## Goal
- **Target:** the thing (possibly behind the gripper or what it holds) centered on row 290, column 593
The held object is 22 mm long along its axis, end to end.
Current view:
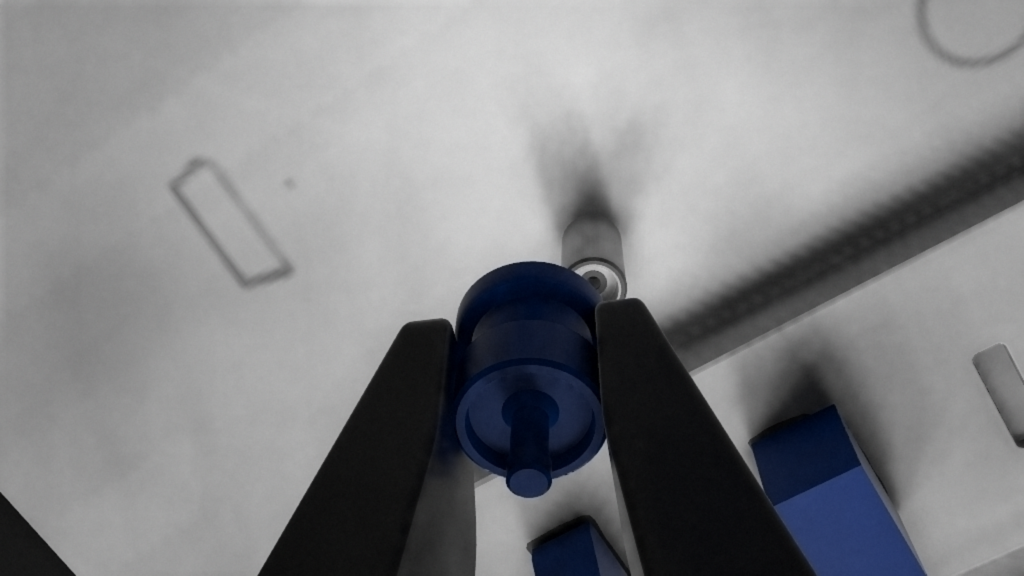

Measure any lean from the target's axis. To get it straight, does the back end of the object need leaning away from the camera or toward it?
Toward the camera

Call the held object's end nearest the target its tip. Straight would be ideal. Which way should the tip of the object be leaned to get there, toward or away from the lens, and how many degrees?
Away from the lens, 9.8°

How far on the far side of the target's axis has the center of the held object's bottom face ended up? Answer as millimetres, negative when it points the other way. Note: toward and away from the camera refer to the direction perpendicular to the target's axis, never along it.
-10.0

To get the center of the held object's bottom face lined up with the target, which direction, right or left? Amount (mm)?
right, 6.5 mm

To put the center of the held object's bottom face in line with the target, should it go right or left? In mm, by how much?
right, 6.5 mm
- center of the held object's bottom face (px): (532, 323)
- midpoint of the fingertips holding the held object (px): (520, 346)
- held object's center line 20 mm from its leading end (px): (529, 463)
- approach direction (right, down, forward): [0.05, -0.38, 0.92]
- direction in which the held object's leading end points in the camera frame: [0.03, -0.54, 0.84]
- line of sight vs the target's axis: 22.7 degrees
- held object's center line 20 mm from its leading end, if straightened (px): (523, 428)
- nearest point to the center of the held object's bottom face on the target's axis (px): (598, 417)
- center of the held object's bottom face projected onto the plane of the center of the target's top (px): (541, 213)
